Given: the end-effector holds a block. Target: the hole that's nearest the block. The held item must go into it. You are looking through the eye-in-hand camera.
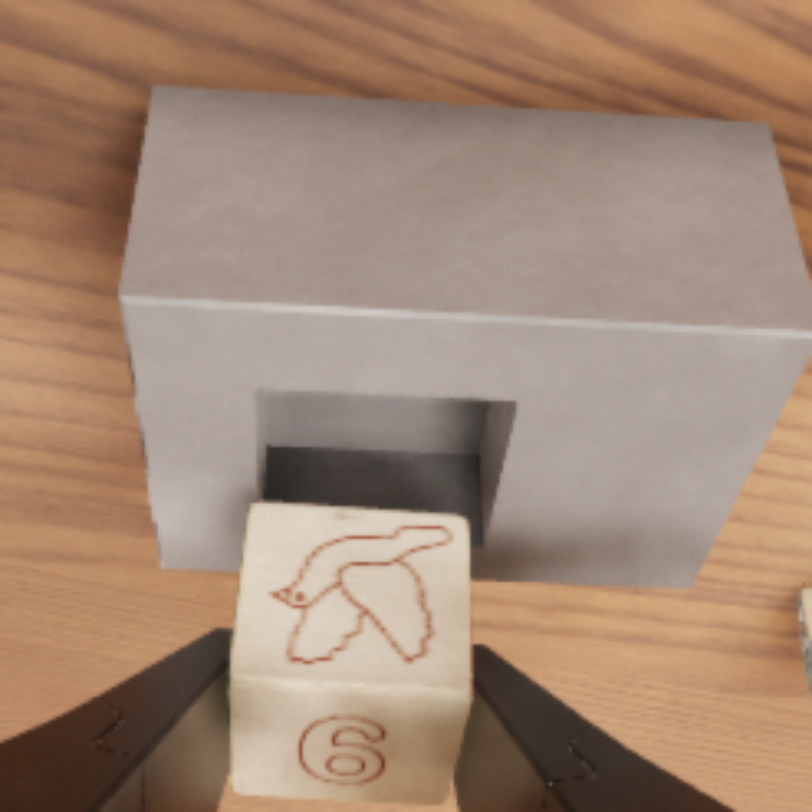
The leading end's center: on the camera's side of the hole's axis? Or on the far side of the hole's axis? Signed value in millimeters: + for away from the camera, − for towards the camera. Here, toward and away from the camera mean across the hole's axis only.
13
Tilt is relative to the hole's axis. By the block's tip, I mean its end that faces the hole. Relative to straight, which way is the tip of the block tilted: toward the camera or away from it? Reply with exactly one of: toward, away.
away
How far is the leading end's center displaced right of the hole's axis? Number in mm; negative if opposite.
-4
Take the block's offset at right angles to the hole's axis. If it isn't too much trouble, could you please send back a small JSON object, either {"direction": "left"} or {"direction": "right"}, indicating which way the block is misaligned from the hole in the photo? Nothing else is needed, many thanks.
{"direction": "left"}
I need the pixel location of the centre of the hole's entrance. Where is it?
x=379, y=475
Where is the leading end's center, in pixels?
x=353, y=570
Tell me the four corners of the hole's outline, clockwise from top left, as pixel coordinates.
x=254, y=388, x=518, y=401, x=483, y=547, x=259, y=538
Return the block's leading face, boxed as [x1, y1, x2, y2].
[248, 496, 469, 635]
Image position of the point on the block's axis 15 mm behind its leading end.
x=349, y=656
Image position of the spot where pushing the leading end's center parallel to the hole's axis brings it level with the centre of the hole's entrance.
x=354, y=529
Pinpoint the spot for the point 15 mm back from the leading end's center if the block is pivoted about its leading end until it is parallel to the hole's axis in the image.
x=351, y=661
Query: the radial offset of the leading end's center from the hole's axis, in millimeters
14
